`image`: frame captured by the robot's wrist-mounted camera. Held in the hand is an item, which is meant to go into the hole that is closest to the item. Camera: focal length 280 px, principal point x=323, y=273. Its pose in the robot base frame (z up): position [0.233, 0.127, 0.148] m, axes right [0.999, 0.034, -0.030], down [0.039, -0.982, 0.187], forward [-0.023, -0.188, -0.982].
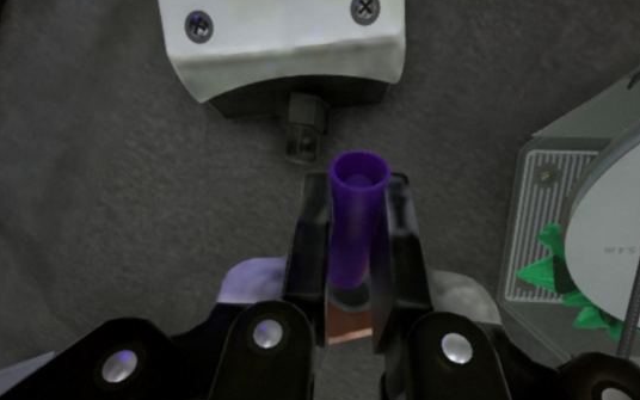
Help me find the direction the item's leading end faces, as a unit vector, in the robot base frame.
[0.00, -0.67, -0.75]
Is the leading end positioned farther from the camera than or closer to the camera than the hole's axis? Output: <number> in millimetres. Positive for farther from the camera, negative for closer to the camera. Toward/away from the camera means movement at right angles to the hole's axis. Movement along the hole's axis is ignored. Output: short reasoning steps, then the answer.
Leading end at x=346, y=272, hole at x=352, y=283
Gap along the axis ≈ 4.3 mm
Pushed straight in, it lands at x=345, y=276
Its miss has a component of 5.0 px farther from the camera
Scale that way ≈ 2.53 px/mm
Offset = 5.0 / 2.53 = 2.0 mm
=> 2.0
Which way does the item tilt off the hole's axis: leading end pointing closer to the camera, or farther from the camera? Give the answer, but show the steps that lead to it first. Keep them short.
Leading end at x=346, y=272
30 mm back along its center line: x=354, y=214
If it were straight, that would be at x=353, y=233
The difference has a component of 19.4 px farther from the camera
At about 3.34 px/mm, that's 19.4 / 3.34 = 5.8 mm
Its tail end leans asin(5.8 / 30) = 11° that way, so its leading end points closer to the camera
=> Closer
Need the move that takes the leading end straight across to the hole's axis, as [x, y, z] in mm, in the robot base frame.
[2.8, -2.3, 1.3]
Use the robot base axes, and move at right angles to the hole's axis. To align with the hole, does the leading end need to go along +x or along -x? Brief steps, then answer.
Move right ≈ 3.3 mm, along [0.98, -0.18, 0.11]
Move farther from the camera ≈ -2.0 mm, along [0.21, 0.84, -0.49]
x: 3.3 × 0.98 + -2.0 × 0.21 = 2.8 mm
=> +x
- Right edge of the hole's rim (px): x=376, y=288
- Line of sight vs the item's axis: 31°
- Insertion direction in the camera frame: [0.01, 0.33, 0.94]
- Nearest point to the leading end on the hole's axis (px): x=353, y=279
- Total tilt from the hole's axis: 11°
